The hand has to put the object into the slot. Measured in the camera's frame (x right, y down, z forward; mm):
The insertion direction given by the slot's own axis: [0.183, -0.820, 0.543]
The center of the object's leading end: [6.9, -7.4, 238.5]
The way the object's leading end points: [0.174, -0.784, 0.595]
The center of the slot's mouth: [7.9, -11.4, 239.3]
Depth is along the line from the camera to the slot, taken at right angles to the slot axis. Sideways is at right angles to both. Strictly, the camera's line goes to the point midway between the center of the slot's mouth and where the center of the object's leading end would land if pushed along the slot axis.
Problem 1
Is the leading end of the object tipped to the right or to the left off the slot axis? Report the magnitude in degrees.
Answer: 0°
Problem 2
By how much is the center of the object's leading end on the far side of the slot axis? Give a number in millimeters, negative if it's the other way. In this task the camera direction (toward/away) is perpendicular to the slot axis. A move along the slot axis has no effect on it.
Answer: 1.6
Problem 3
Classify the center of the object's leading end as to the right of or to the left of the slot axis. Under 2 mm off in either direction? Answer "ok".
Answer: ok
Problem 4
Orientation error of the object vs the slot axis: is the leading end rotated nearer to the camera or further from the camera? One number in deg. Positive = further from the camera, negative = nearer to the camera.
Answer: 4
